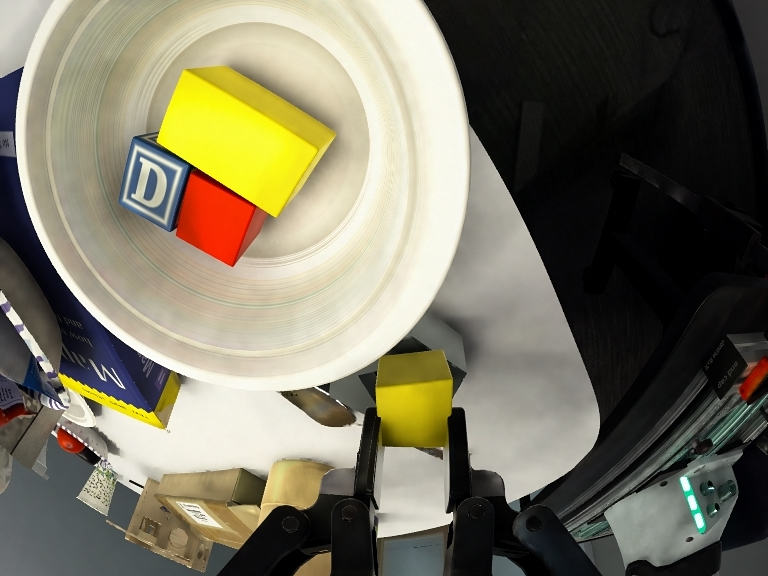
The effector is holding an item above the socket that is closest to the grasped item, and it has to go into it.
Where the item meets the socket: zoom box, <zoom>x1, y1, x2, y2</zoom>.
<zoom>330, 250, 550, 470</zoom>
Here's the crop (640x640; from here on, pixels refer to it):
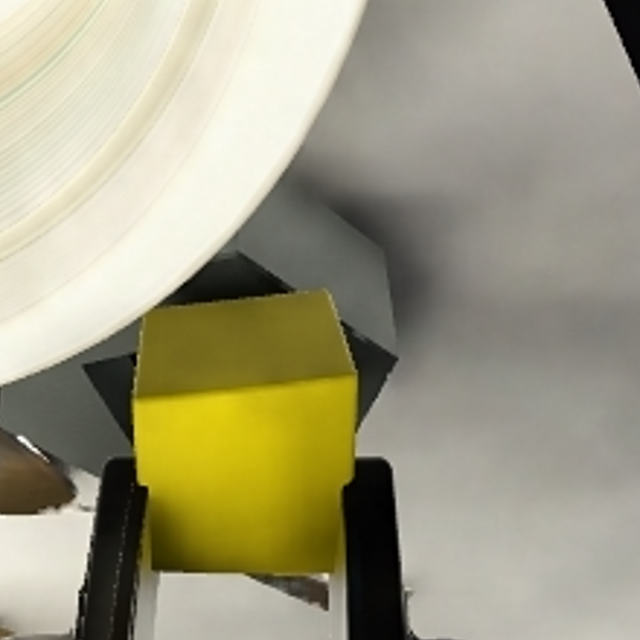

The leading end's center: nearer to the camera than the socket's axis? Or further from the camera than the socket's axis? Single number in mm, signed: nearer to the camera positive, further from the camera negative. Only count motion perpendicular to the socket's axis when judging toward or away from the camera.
18.4

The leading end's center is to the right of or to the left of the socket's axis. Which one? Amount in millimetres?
Right, 8.2 mm

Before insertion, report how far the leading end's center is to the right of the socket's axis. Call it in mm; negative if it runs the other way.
8.2

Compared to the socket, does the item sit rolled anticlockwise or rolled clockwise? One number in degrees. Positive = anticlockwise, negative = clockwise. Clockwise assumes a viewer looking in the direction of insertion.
-16

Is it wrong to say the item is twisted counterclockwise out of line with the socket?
Yes

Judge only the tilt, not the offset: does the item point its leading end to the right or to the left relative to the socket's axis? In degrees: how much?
Left, 2°

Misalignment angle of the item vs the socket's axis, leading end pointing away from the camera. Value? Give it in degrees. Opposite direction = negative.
25
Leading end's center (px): [237, 384]
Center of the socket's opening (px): [186, 400]
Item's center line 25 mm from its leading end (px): [245, 472]
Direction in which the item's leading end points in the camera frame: [0.04, -0.20, 0.98]
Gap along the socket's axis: 10.5 mm
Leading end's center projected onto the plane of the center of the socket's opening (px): [238, 333]
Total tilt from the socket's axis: 25°
